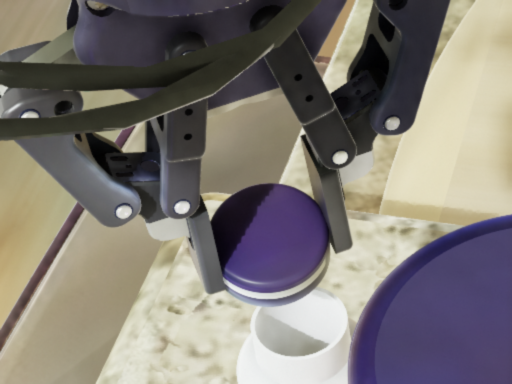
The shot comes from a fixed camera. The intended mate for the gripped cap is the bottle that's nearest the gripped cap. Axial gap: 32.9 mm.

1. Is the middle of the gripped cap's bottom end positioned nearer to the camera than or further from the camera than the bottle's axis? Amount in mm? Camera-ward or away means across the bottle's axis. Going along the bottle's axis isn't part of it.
2.6 mm further

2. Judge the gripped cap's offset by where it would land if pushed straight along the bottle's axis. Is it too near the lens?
No

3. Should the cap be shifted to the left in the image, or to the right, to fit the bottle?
It should be shifted to the right.

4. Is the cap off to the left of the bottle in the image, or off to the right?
It's off to the left.

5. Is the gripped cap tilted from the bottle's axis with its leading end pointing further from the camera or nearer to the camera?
further

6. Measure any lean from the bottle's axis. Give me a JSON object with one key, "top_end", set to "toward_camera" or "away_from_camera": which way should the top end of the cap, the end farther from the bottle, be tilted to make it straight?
{"top_end": "away_from_camera"}

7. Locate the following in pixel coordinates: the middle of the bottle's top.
(298, 321)

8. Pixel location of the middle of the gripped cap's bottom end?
(270, 254)

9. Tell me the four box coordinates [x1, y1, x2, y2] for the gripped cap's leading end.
[211, 204, 330, 307]

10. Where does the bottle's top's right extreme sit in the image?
(347, 313)

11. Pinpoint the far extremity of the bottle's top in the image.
(292, 285)

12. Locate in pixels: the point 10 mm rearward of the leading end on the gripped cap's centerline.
(268, 239)

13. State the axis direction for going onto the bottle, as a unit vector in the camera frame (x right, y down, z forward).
[0.13, 0.71, 0.70]

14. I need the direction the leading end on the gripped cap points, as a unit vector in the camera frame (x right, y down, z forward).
[0.08, 0.53, 0.84]

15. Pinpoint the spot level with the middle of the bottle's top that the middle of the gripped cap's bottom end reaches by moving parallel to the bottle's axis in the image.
(282, 318)

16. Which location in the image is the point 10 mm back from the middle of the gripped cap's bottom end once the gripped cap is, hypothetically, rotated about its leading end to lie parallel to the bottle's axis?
(267, 234)

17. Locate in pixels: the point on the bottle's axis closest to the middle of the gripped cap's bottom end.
(287, 257)
